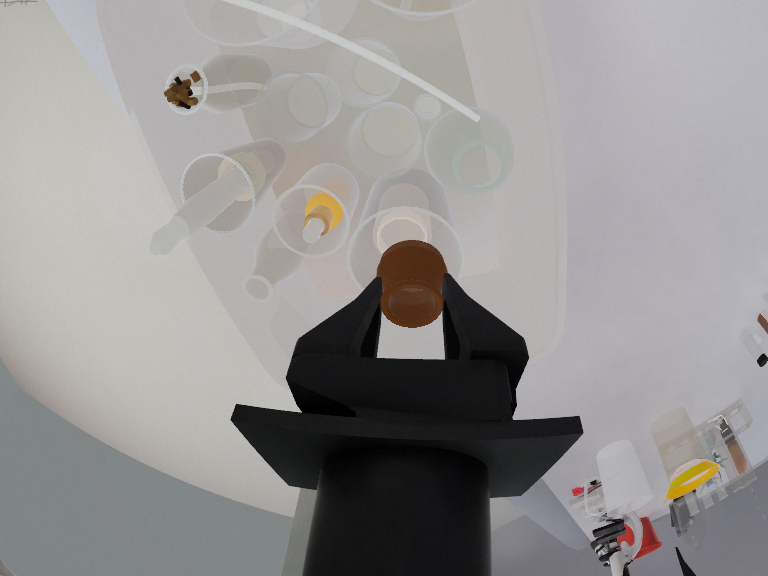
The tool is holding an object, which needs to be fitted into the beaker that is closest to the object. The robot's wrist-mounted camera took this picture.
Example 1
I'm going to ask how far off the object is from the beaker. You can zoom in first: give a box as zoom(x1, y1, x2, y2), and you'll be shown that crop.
zoom(270, 130, 510, 370)
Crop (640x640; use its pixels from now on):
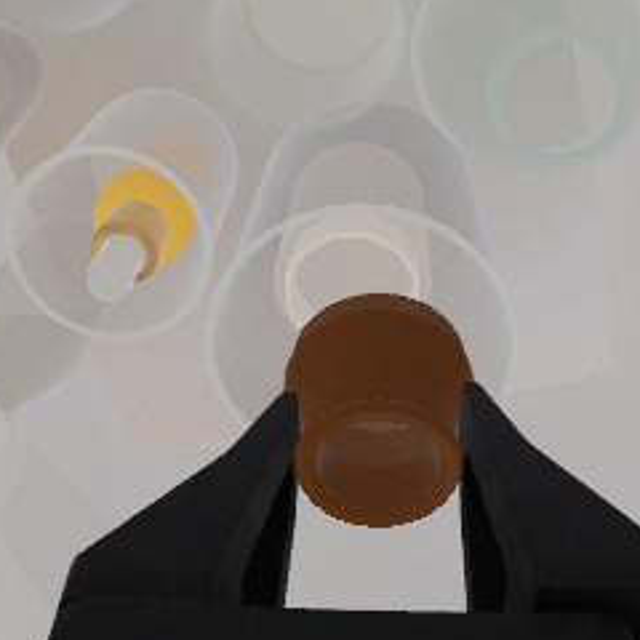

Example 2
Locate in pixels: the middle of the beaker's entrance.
[361, 353]

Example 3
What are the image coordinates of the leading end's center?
[379, 365]

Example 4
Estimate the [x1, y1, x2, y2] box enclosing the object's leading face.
[292, 293, 465, 430]

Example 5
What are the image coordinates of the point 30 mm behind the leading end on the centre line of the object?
[378, 459]

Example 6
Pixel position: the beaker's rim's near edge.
[364, 213]

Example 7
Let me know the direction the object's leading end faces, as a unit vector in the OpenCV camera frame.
[0.07, -0.66, 0.75]

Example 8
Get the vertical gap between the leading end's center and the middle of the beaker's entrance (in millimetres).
5.6 mm

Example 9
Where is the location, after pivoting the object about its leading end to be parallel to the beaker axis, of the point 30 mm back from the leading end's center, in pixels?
[377, 447]

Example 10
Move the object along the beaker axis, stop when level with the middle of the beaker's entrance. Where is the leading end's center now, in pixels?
[379, 352]

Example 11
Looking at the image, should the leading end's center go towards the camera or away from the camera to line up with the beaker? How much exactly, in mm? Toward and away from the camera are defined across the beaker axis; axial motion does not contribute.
away, 0.3 mm

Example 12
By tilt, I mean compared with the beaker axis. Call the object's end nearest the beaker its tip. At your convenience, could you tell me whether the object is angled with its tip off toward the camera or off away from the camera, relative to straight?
Toward

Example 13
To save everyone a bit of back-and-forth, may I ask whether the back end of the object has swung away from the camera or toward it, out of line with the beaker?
Away
